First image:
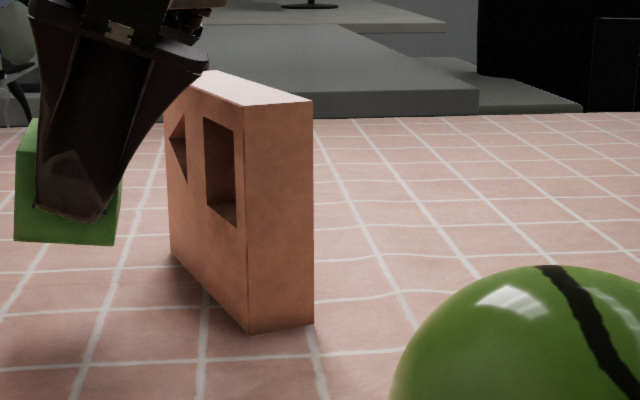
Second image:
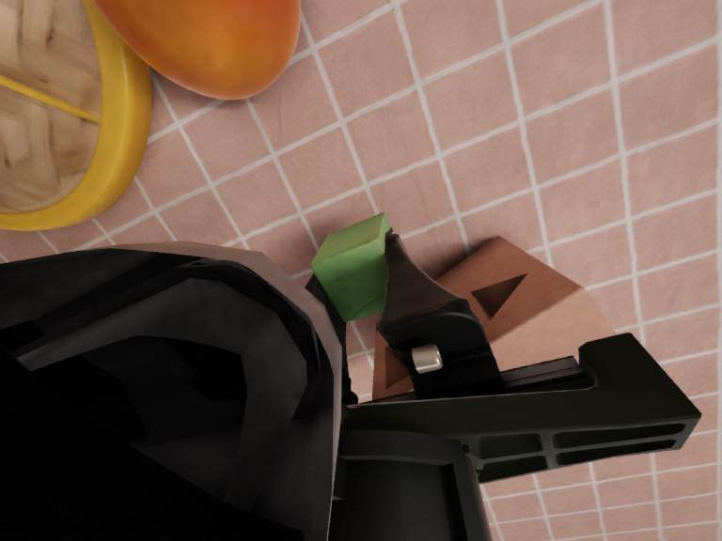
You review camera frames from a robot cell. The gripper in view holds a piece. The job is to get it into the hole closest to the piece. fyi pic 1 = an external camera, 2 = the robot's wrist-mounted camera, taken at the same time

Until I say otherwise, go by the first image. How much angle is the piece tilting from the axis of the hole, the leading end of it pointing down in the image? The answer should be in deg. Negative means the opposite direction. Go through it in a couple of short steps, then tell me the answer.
Leading end at [120, 184]
30 mm back along its center line: [35, 176]
If it were straight, that would be at [35, 193]
The difference has a component of 17.1 px up in the image
At about 2.81 px/mm, that's 17.1 / 2.81 = 6.1 mm
Its back end leans asin(6.1 / 30) = 12° that way, so its leading end points down in the image
=> 12

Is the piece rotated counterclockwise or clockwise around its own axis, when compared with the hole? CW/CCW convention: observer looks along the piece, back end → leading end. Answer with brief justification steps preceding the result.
Across its leading end, its midline runs from [117, 226] to [123, 141]
Matched to the hole, that would run from [116, 229] to [124, 139]
So it's rolled about 11° clockwise
=> clockwise

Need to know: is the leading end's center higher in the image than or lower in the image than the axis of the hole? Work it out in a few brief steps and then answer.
Leading end at [120, 184], hole at [219, 170]
Gap along the axis ≈ 35.6 mm
Pushed straight in, it lands at [213, 174]
Its miss has a component of 3.5 px down in the image
Scale that way ≈ 2.63 px/mm
Offset = 3.5 / 2.63 = 1.3 mm
=> lower

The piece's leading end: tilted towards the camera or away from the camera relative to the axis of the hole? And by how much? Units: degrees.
towards, 13°

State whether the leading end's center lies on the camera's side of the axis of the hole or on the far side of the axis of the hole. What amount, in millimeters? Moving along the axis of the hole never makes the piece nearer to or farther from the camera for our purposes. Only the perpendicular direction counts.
far side, 8.0 mm

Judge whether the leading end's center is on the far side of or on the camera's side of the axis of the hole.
far side

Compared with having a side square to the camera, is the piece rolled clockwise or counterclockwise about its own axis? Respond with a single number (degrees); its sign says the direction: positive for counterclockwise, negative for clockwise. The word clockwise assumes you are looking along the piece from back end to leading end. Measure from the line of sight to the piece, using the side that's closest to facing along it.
-24
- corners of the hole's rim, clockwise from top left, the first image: [202, 116], [233, 131], [236, 228], [206, 205]
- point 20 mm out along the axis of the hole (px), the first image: [167, 176]
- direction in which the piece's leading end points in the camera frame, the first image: [0.98, 0.09, 0.20]
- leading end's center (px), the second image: [378, 293]
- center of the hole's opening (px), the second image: [410, 349]
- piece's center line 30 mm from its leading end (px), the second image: [352, 245]
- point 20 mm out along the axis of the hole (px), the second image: [386, 325]
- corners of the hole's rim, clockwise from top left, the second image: [385, 347], [432, 315], [444, 353], [385, 390]
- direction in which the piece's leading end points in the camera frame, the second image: [0.44, 0.80, 0.41]
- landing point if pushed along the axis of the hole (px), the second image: [420, 339]

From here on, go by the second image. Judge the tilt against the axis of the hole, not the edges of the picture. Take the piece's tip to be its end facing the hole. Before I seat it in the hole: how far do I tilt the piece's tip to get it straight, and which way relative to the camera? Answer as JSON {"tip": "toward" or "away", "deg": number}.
{"tip": "toward", "deg": 13}

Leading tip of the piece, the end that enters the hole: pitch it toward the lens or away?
Toward the lens
